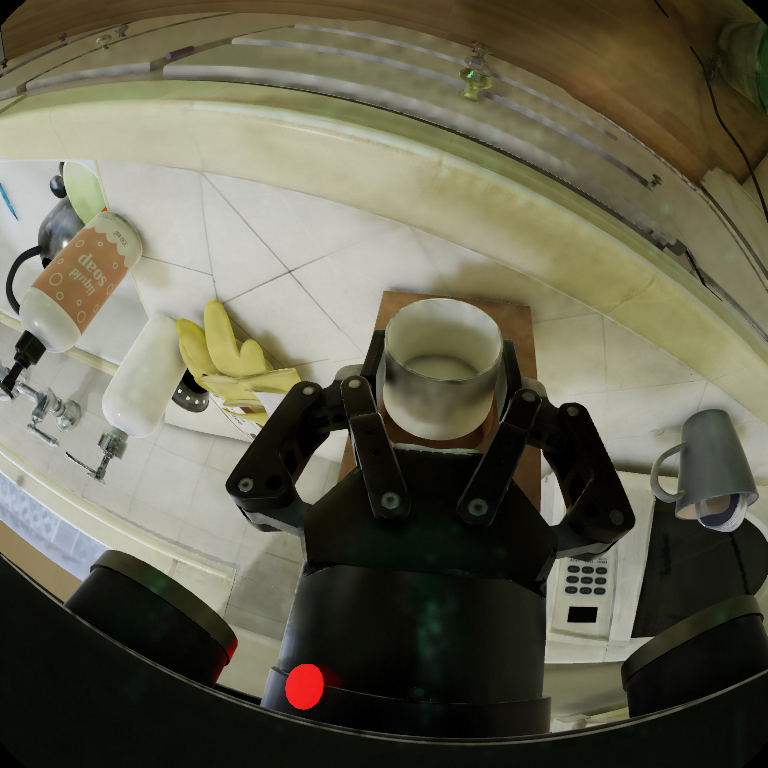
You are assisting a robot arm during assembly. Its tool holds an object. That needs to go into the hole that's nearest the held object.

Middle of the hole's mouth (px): x=435, y=408
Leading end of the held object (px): x=437, y=395
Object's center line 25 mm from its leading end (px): x=439, y=371
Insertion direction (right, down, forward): [0.06, 0.54, 0.84]
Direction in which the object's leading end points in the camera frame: [0.07, 0.52, 0.85]
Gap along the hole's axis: 4.9 mm
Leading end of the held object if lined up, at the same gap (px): x=436, y=404
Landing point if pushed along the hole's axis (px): x=436, y=400
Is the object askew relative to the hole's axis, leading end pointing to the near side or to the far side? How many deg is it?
1° to the far side
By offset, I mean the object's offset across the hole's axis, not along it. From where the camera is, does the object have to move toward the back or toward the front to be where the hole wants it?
front
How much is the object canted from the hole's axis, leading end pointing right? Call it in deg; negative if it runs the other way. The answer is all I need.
1
